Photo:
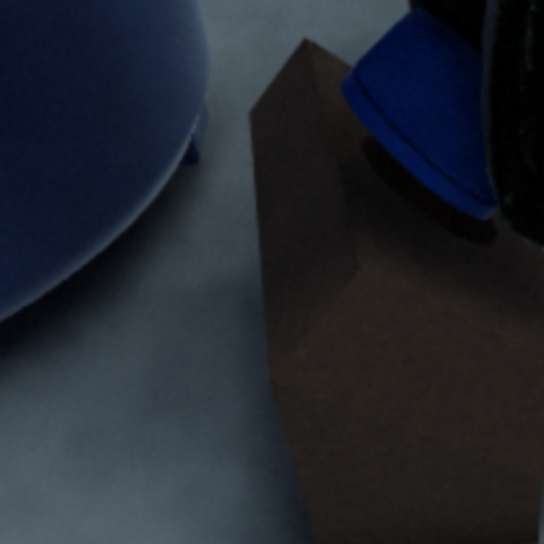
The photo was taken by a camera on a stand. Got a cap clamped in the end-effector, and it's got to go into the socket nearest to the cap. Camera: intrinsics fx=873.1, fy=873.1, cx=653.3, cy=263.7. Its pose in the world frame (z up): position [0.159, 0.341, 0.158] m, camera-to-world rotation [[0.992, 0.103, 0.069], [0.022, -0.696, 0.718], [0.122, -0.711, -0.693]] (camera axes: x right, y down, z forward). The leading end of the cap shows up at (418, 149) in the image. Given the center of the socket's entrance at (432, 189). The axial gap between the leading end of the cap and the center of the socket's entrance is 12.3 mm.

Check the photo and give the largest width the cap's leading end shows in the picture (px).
201 px

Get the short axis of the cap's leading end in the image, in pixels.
40 px

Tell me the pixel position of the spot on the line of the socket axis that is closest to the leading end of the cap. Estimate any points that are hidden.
(472, 139)

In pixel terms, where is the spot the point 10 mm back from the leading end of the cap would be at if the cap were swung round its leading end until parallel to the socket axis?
(459, 99)

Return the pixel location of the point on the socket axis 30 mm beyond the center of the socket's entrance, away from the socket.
(533, 64)

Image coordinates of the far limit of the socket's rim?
(444, 171)

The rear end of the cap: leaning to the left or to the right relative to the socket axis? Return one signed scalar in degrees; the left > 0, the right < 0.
-6

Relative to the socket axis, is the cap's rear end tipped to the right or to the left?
right

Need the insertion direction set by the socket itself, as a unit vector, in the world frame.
[-0.56, -0.38, -0.74]

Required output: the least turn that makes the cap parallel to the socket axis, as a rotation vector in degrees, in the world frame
[3, -6, 0]

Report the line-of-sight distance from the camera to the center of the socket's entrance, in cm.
16.8 cm

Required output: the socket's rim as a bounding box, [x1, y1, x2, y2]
[361, 135, 497, 244]

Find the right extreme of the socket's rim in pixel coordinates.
(496, 239)

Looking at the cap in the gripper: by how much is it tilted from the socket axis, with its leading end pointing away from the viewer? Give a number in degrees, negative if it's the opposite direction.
-4

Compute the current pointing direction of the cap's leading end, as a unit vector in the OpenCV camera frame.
[-0.72, 0.68, 0.11]

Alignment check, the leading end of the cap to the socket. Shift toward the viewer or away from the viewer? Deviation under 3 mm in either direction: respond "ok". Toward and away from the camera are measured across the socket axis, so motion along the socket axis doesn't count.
away

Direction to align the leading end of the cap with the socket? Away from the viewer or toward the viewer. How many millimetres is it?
away, 28 mm

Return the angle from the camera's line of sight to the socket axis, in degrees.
73°

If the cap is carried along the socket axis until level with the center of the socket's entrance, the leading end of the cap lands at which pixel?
(370, 209)
